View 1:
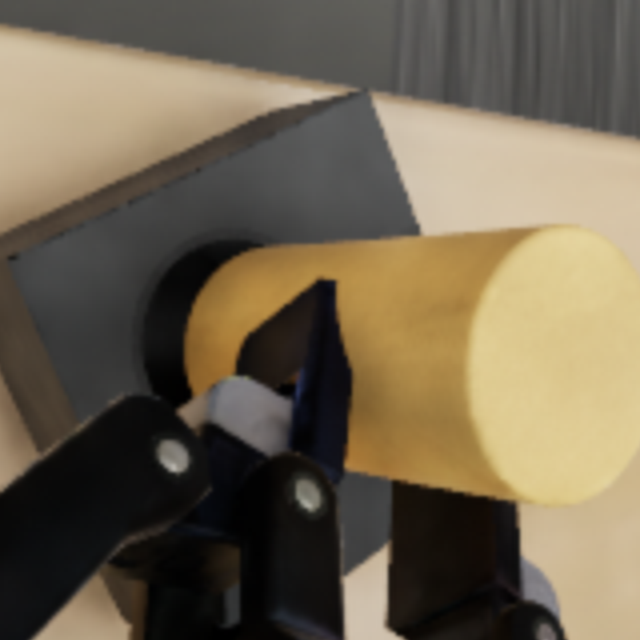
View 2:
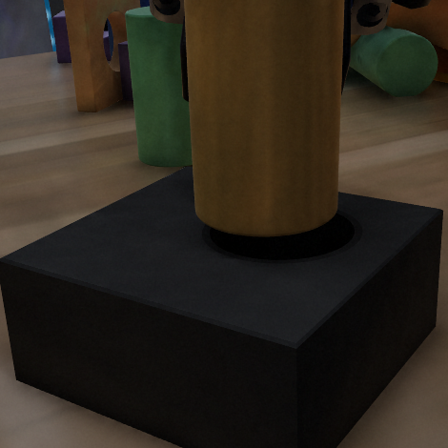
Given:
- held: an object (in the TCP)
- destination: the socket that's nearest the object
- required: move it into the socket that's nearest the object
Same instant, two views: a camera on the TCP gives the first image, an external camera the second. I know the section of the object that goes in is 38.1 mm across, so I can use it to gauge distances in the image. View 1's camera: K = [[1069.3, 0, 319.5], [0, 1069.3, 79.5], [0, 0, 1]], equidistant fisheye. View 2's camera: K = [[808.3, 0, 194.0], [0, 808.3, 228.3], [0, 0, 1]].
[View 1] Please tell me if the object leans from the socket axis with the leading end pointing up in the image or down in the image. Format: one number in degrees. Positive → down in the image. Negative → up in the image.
1
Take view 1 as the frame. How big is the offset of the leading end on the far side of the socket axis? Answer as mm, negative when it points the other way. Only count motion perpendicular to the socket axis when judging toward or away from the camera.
4.3
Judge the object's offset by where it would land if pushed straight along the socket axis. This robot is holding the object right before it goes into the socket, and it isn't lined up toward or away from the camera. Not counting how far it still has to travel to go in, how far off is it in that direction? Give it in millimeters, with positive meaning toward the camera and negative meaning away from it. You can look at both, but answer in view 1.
-4.3 mm
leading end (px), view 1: (272, 347)
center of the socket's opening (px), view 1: (235, 341)
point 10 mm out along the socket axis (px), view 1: (263, 344)
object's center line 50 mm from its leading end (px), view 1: (454, 362)
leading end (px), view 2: (265, 209)
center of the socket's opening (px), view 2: (281, 229)
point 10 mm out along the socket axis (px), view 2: (280, 195)
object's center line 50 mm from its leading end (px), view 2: (262, 19)
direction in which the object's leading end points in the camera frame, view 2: [0.05, 0.92, 0.40]
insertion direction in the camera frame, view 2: [0.06, 0.92, 0.38]
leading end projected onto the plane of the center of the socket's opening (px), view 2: (266, 232)
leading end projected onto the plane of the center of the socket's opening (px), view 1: (254, 345)
